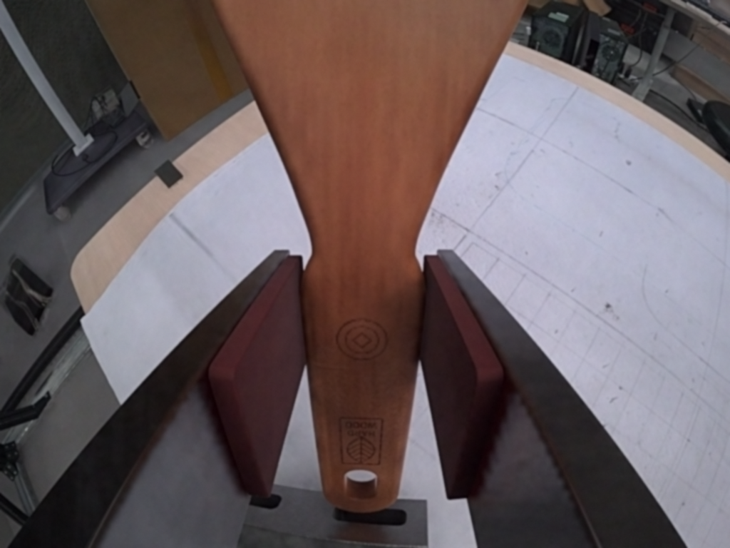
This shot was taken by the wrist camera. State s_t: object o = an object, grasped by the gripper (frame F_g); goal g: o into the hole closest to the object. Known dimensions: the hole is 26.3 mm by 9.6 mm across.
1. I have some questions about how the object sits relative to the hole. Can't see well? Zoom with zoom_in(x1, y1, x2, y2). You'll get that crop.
zoom_in(180, 198, 530, 548)
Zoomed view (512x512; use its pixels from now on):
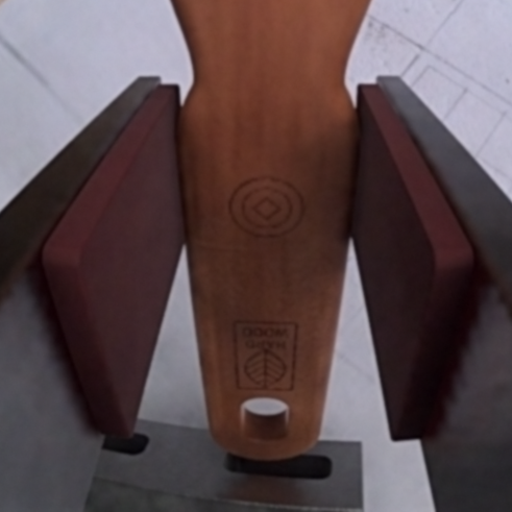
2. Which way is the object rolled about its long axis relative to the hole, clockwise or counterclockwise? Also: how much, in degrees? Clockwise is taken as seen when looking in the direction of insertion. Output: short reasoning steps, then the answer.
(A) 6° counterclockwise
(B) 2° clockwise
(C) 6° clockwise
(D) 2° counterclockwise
Across its leading end, its midline runs from (240, 448) to (289, 449)
Matched to the hole, that would run from (240, 446) to (289, 452)
So it's rolled about 6° counterclockwise
Final answer: A
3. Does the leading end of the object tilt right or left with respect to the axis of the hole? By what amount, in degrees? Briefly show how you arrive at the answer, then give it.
Leading end at (264, 449)
50 mm back along its center line: (266, 320)
If it were straight, that would be at (266, 265)
The difference has a component of 1.7 px right
At about 5.22 px/mm, that's 1.7 / 5.22 = 0.3 mm
Its tail end leans asin(0.3 / 50) = 0° that way
Final answer: 0°
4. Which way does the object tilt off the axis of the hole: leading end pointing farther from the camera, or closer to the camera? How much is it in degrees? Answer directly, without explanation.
farther, 22°
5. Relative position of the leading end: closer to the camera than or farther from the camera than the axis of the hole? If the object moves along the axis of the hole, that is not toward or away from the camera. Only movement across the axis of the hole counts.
farther
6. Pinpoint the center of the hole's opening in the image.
(278, 464)
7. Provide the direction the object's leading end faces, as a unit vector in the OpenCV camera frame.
[-0.01, 0.90, 0.43]
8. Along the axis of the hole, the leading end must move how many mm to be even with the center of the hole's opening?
3.2 mm
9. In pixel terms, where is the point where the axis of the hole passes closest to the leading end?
(278, 455)
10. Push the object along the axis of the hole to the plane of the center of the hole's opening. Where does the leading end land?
(264, 458)
